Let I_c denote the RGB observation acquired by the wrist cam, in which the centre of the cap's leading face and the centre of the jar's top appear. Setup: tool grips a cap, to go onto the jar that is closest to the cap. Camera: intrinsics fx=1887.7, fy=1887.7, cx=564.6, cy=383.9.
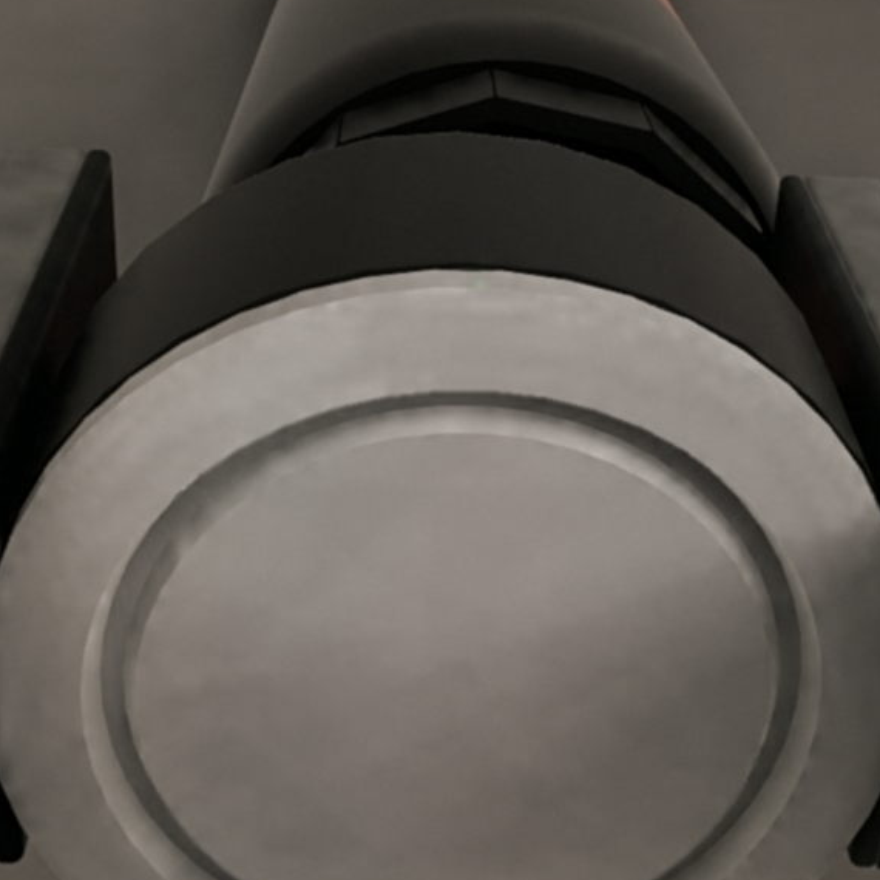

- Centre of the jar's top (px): [505, 391]
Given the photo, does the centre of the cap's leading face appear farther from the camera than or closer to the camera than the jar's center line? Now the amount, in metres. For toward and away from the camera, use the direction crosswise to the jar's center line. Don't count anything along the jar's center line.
0.0004 m closer
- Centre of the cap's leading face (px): [449, 505]
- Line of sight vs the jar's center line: 23 deg
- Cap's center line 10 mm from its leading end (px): [453, 619]
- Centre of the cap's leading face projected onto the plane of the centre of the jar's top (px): [445, 389]
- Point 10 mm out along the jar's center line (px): [512, 460]
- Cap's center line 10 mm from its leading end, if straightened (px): [451, 598]
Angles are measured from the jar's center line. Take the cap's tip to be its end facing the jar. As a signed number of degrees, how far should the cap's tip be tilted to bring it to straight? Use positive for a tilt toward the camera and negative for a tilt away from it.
-6°
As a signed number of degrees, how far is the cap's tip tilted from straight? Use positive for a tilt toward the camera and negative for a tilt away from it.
+6°
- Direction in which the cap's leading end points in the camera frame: [-0.07, -0.48, 0.87]
